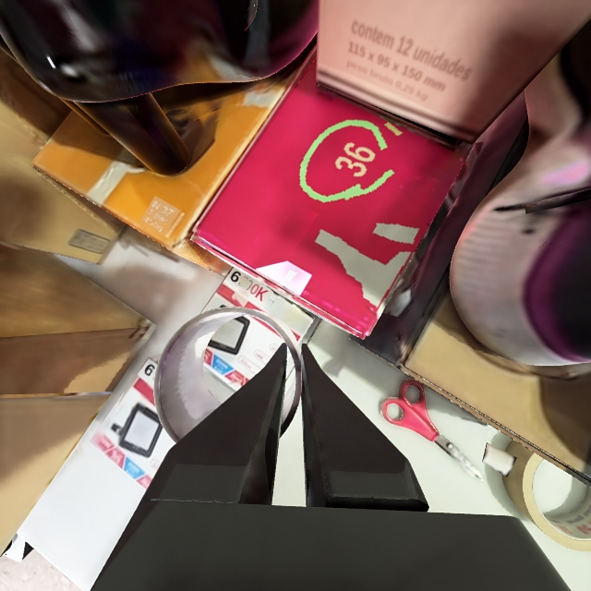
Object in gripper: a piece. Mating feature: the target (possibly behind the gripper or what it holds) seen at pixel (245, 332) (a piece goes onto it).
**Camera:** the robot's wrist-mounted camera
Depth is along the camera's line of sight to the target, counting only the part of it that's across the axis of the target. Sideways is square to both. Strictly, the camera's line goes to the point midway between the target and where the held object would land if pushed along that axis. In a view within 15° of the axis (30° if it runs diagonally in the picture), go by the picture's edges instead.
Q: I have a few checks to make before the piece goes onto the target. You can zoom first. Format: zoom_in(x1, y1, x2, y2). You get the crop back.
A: zoom_in(170, 220, 450, 500)
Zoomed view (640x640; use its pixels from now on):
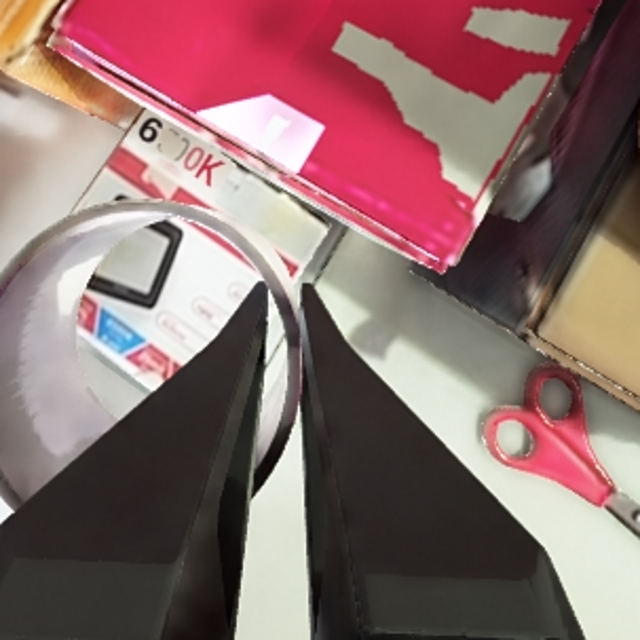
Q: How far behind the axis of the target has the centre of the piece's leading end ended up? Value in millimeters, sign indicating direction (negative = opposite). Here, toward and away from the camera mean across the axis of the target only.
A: -7.8
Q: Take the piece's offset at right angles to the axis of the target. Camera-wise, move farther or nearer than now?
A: Farther
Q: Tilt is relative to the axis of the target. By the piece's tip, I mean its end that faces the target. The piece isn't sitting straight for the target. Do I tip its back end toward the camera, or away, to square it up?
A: Away
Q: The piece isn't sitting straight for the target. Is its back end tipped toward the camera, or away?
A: Toward
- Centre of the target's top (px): [172, 257]
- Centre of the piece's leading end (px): [183, 323]
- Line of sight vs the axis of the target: 19°
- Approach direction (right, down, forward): [0.04, 0.11, 0.99]
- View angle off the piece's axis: 19°
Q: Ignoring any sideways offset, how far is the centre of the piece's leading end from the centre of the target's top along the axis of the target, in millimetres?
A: Can't tell exactly from this far: probably 34 to 54 mm. A closer look would settle it.
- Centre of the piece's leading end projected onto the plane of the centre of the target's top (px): [212, 298]
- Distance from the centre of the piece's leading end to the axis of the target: 25.8 mm
